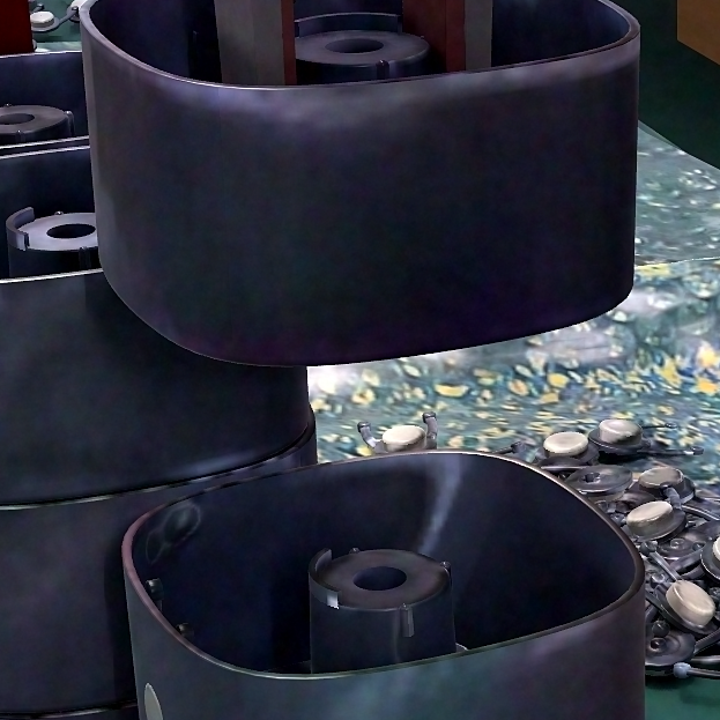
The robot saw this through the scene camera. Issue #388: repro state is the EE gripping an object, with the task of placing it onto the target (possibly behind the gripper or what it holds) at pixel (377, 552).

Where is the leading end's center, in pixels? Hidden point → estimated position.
[361, 272]
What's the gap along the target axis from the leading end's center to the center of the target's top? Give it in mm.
49 mm
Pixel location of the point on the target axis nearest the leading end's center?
[363, 281]
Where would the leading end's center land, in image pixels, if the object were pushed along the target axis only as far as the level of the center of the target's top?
[375, 540]
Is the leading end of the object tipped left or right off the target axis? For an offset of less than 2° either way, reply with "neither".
neither
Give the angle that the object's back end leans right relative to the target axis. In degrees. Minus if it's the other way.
1
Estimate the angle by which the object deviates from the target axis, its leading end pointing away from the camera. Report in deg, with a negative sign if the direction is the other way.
0
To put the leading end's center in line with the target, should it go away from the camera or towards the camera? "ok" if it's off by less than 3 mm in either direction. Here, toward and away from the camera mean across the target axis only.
Towards
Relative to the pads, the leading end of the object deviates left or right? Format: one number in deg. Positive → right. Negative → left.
0
